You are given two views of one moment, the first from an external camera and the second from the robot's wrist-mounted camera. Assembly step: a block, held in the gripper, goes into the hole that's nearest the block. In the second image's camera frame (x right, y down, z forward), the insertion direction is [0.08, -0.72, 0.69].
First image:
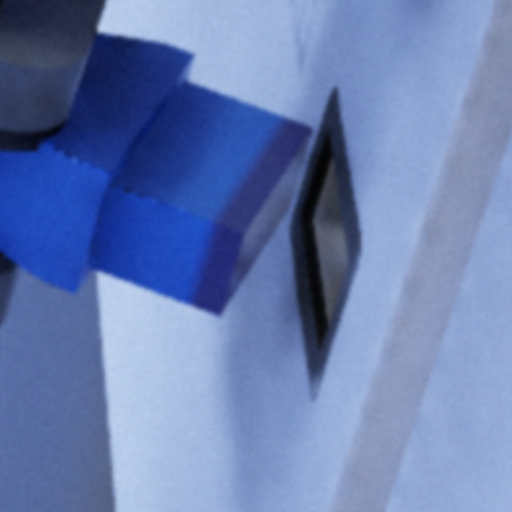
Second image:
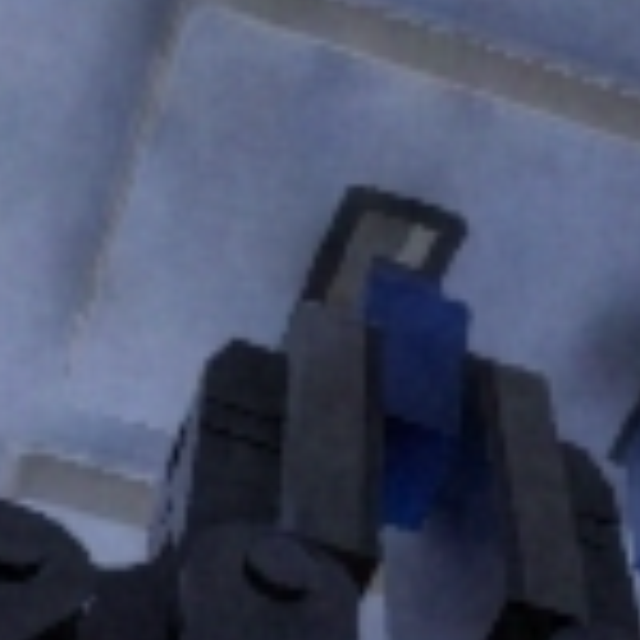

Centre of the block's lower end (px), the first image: [267, 220]
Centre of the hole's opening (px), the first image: [323, 238]
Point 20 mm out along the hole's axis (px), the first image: [41, 179]
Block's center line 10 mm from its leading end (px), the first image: [131, 170]
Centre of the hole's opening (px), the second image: [367, 295]
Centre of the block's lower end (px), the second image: [373, 350]
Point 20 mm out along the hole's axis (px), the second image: [355, 439]
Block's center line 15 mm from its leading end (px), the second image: [382, 416]
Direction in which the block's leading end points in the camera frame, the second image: [-0.02, -0.46, 0.89]
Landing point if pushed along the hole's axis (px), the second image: [376, 319]
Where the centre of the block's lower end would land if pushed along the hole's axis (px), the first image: [333, 234]
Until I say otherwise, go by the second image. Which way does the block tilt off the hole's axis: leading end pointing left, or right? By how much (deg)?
Left, 4.7°
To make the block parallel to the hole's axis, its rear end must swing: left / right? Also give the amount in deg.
Left, 4.7°
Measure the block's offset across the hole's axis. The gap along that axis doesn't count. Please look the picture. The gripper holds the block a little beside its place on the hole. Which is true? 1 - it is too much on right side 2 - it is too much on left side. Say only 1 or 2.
1
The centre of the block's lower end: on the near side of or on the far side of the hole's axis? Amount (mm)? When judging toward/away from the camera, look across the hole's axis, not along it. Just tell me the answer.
Far side, 3 mm
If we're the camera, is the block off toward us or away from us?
away from us
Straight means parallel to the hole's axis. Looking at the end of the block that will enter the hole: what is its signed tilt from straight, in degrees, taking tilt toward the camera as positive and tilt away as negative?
-18.7°
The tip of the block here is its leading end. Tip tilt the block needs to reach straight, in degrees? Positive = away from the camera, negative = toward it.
-18.7°
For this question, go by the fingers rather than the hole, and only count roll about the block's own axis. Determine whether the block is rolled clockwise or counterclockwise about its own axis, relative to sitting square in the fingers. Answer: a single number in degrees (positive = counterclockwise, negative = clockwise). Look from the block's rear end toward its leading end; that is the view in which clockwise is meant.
1.0
